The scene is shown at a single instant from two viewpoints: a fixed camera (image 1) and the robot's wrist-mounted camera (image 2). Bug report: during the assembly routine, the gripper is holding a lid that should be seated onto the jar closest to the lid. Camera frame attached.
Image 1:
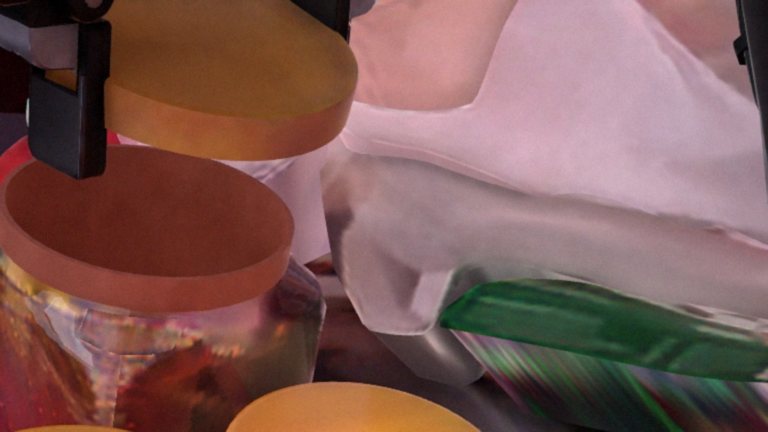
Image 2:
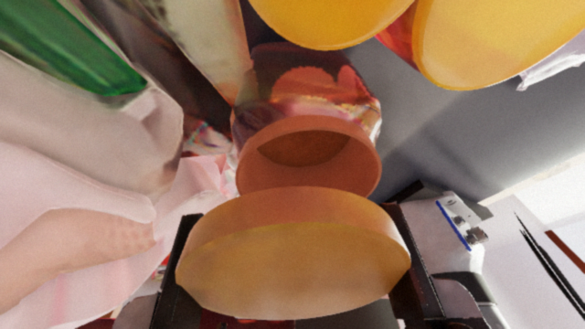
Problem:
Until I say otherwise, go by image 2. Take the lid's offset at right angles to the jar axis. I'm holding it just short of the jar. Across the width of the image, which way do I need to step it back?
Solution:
To the right.

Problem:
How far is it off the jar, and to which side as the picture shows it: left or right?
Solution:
9 mm to the left

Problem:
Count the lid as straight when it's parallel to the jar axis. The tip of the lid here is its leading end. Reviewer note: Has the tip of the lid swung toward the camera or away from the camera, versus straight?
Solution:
The tip has swung 7° away from the camera.
